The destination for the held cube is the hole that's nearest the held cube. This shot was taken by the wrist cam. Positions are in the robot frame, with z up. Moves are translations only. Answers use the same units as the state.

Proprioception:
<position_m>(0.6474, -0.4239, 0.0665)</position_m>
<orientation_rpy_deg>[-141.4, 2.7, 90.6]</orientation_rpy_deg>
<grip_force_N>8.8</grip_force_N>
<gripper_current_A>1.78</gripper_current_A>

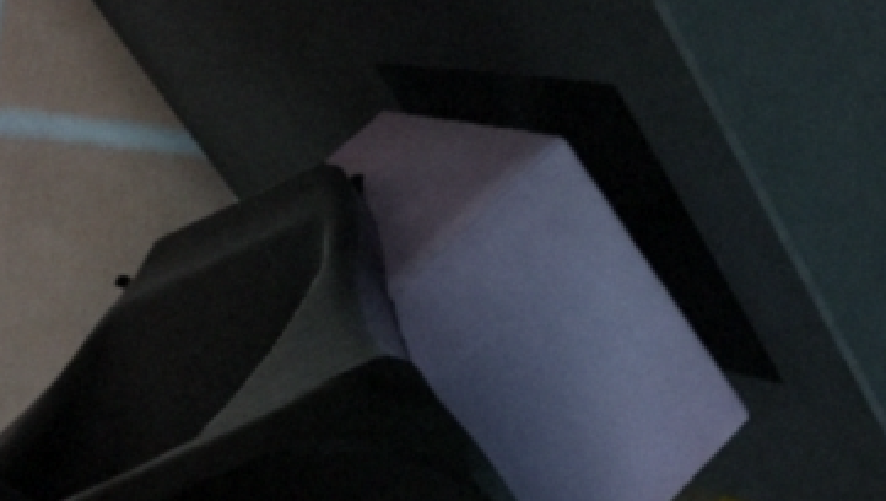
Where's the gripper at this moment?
(0.6474, -0.4239, 0.0665)
